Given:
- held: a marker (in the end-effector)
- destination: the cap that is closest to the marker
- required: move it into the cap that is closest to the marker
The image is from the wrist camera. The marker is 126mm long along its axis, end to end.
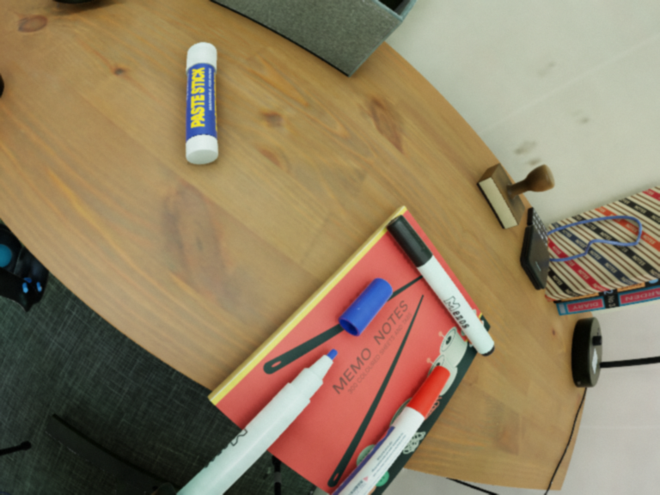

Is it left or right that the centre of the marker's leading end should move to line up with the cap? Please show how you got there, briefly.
Leading end at (335, 350), cap at (348, 327)
Gap along the axis ≈ 15.5 mm
Pushed straight in, it lands at (353, 329)
Its miss has a component of 5.6 px right
Scale that way ≈ 1.83 px/mm
Offset = 5.6 / 1.83 = 3.1 mm
Answer: Left

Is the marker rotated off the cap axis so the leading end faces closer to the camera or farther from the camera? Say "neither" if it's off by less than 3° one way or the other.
neither

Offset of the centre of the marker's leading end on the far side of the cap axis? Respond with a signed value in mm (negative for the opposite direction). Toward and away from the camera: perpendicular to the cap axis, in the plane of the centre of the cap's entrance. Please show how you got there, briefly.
Leading end at (335, 350), cap at (348, 327)
Gap along the axis ≈ 15.5 mm
Pushed straight in, it lands at (353, 329)
Its miss has a component of 1.3 px closer to the camera
Scale that way ≈ 0.69 px/mm
Offset = 1.3 / 0.69 = 1.9 mm
Answer: -1.9

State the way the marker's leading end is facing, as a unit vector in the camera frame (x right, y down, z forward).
[0.62, -0.59, 0.51]

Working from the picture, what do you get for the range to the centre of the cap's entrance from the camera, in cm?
16.8 cm

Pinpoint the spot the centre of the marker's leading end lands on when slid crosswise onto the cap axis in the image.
(330, 347)
